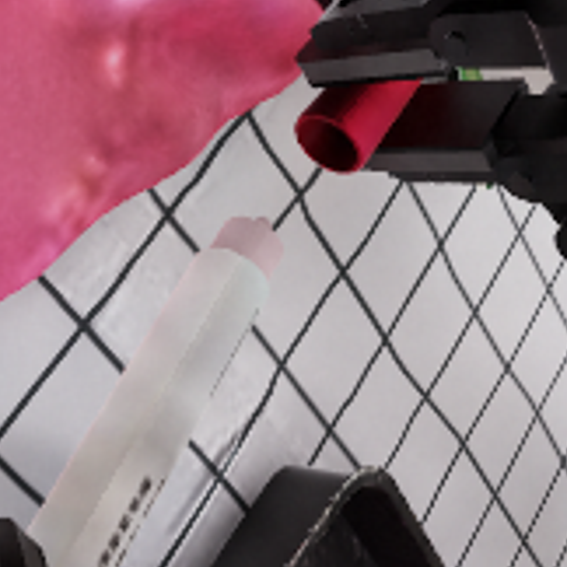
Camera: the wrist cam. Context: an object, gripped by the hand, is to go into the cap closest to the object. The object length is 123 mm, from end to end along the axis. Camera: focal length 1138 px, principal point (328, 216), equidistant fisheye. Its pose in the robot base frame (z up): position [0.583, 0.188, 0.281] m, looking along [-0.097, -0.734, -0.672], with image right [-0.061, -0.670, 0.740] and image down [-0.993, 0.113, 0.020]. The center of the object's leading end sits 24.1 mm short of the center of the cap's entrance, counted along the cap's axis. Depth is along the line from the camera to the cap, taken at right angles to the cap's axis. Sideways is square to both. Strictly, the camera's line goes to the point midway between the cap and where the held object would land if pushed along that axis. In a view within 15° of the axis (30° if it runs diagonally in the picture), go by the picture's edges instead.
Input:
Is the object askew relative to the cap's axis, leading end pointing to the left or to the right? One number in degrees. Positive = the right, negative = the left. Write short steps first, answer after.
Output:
Leading end at (265, 219)
50 mm back along its center line: (144, 425)
If it were straight, that would be at (107, 420)
The difference has a component of 32.4 px to the right
At about 6.03 px/mm, that's 32.4 / 6.03 = 5.4 mm
Its back end leans asin(5.4 / 50) = 6° that way, so its leading end points to the left
So: -6
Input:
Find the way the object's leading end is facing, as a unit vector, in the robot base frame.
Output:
[0.58, -0.79, -0.18]
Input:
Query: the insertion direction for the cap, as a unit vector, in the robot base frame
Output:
[0.59, -0.81, 0.00]
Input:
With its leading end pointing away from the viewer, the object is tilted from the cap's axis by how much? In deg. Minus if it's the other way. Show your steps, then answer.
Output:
If it were straight, the object would be seen about 60° from end-on
It's seen about 51° from end-on
Its back end leans 60 - 51 = 9° toward the viewer, so its leading end points away from the viewer
So: +9
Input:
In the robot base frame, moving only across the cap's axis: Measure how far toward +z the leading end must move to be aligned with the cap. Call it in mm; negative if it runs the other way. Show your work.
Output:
Move to the right ≈ 0.5 mm, along [-0.67, -0.48, 0.56]
Move away from the viewer ≈ 2.8 mm, along [-0.46, -0.33, -0.83]
z: 0.5 × 0.56 + 2.8 × -0.83 = -2.0 mm
So: -2.0
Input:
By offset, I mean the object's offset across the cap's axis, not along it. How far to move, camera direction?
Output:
2.8 mm away from the camera.
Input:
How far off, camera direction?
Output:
2.8 mm too close to the camera.
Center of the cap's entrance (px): (327, 145)
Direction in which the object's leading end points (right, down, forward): [0.36, -0.67, 0.65]
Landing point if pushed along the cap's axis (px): (330, 137)
